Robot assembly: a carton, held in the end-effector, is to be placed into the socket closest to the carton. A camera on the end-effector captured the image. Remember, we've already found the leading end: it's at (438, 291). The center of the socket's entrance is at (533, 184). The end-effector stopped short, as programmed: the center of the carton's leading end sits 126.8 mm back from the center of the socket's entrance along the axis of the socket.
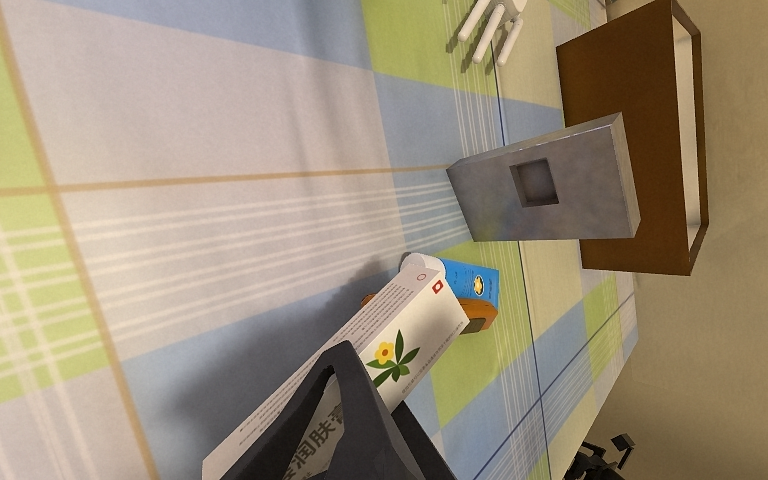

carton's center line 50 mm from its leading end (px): (373, 361)
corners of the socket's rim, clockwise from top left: (508, 166), (546, 157), (559, 203), (522, 207)
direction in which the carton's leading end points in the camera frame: [0.70, -0.61, 0.36]
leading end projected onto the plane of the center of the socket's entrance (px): (529, 189)

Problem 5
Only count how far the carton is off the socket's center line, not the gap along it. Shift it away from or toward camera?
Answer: Toward

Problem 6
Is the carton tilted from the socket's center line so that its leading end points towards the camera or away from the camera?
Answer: towards
